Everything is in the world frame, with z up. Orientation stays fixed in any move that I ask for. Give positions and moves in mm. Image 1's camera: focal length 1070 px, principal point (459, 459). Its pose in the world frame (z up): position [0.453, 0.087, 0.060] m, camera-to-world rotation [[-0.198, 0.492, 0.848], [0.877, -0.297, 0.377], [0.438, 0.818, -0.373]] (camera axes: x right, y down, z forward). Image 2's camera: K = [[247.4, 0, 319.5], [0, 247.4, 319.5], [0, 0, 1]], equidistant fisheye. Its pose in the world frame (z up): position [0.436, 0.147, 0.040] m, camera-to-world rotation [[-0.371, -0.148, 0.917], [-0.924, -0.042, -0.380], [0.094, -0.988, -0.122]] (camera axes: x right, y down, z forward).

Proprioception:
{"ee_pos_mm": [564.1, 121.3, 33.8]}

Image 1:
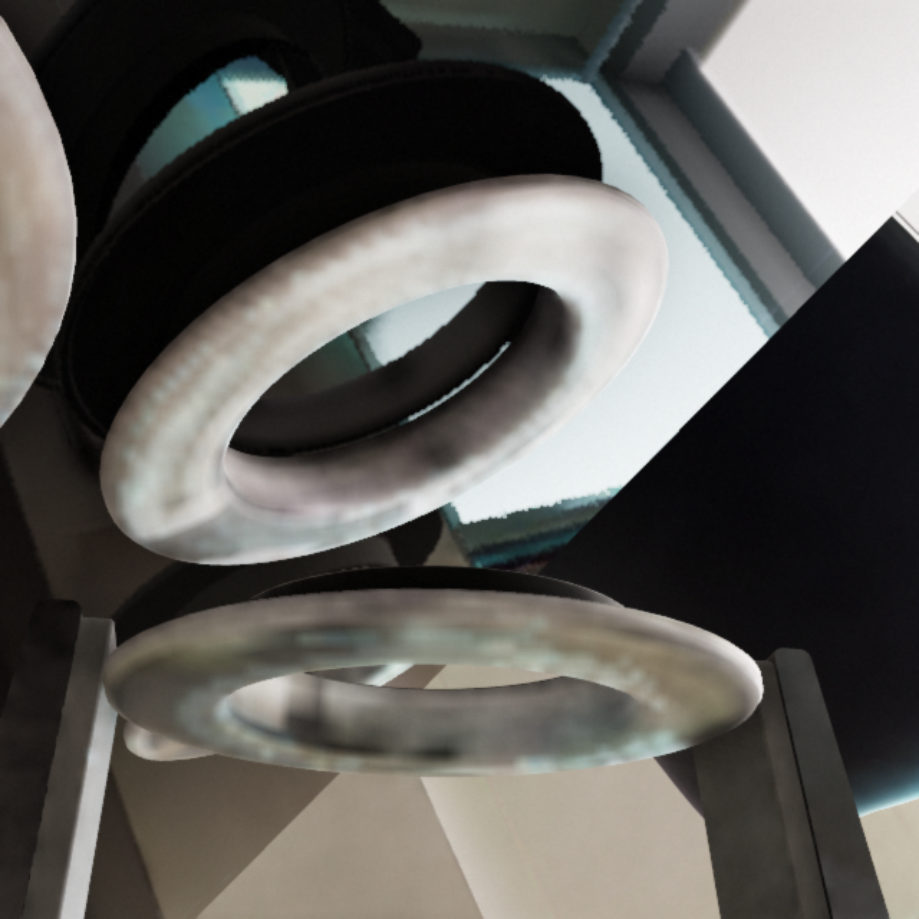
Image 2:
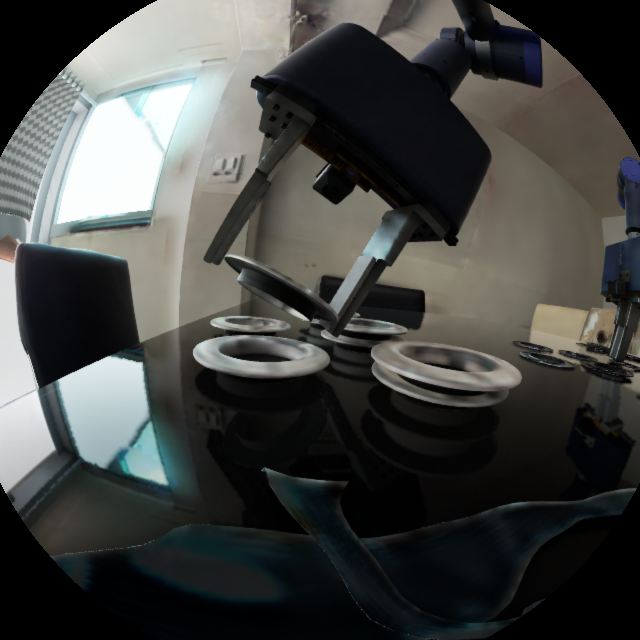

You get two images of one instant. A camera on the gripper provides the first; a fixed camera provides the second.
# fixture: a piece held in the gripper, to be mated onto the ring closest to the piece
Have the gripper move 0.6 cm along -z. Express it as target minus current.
[0.0, 0.0, -6.0]
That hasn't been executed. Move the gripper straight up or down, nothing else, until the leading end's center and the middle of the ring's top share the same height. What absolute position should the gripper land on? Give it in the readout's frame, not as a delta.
[564.1, 121.3, 12.2]
